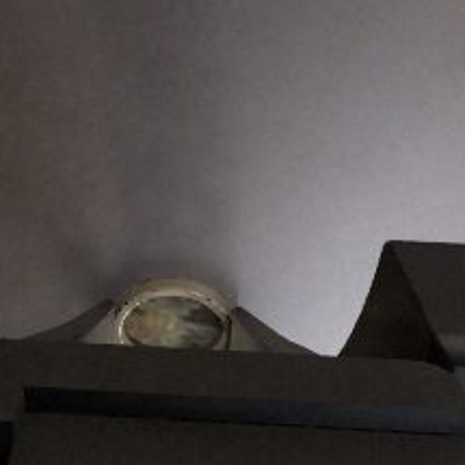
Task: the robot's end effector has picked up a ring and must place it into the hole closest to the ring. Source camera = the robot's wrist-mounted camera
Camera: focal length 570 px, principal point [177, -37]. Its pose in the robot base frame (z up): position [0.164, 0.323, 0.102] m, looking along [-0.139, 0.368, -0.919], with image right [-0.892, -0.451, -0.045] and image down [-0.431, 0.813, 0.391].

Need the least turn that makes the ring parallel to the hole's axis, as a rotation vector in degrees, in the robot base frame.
[-4, -1, 0]

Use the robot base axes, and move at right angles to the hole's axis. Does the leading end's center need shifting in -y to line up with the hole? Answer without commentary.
No

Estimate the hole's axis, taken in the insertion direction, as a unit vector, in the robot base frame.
[0.00, 0.00, -1.00]

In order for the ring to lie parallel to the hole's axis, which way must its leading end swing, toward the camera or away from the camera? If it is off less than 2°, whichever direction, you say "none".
Toward

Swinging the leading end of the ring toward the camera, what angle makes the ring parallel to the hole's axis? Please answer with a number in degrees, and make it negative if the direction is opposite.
4

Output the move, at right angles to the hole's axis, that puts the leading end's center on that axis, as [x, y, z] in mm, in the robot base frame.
[-0.4, 1.7, 0.0]

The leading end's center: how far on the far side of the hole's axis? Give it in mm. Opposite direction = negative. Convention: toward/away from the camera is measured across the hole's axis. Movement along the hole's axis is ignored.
-1.8

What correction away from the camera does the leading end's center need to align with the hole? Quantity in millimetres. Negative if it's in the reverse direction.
1.8

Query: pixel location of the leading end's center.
[173, 323]

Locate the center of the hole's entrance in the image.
[172, 319]

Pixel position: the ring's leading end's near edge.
[175, 277]

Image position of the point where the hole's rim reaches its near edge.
[174, 277]

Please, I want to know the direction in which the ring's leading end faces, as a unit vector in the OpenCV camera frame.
[0.04, -0.33, 0.94]

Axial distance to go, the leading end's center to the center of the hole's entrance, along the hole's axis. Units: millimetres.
2.3 mm

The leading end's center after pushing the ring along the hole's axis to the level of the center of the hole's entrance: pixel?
[173, 314]
